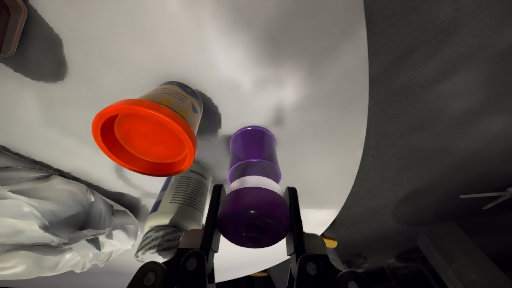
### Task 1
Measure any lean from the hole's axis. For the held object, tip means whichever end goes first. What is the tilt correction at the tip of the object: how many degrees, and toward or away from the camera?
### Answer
5° toward the camera
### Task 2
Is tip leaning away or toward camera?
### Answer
away
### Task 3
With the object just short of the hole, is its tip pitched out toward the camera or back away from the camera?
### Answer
Back away from the camera
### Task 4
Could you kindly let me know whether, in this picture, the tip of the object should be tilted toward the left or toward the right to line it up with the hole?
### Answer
The tip should be tilted toward the left.
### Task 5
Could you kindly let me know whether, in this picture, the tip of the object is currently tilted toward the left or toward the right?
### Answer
The tip is tilted toward the right.
